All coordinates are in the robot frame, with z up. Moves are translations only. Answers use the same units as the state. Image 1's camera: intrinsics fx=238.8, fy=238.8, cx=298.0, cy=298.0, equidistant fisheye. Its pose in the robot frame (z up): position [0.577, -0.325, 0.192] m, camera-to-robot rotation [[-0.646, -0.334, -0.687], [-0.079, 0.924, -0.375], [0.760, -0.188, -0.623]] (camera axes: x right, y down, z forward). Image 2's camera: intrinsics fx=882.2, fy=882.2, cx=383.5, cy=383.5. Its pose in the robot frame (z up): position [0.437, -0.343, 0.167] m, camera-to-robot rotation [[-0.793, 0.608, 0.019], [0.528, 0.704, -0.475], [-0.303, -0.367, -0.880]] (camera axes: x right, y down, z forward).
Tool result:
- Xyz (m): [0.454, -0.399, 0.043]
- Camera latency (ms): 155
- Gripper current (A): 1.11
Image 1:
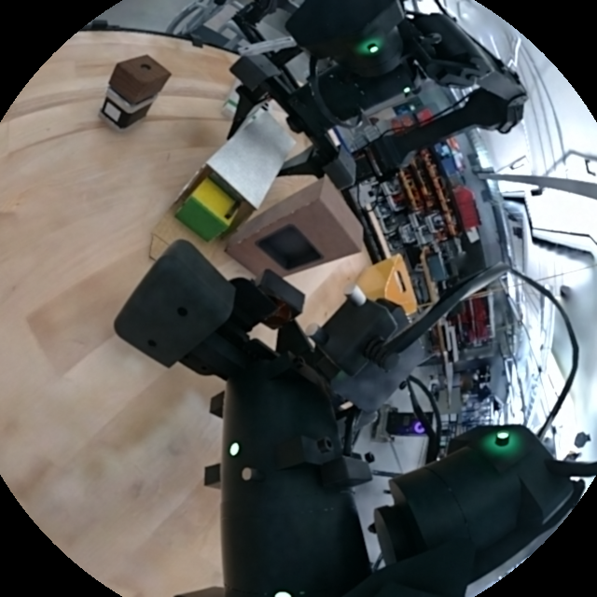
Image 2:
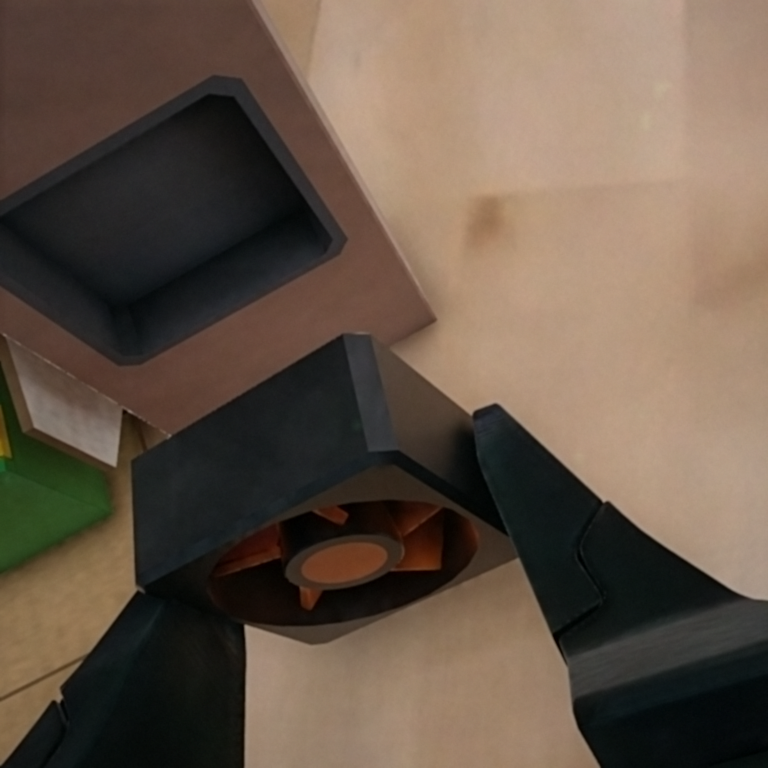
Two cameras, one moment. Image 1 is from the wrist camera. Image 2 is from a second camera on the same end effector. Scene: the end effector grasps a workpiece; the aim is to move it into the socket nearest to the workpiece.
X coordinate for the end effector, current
0.454 m
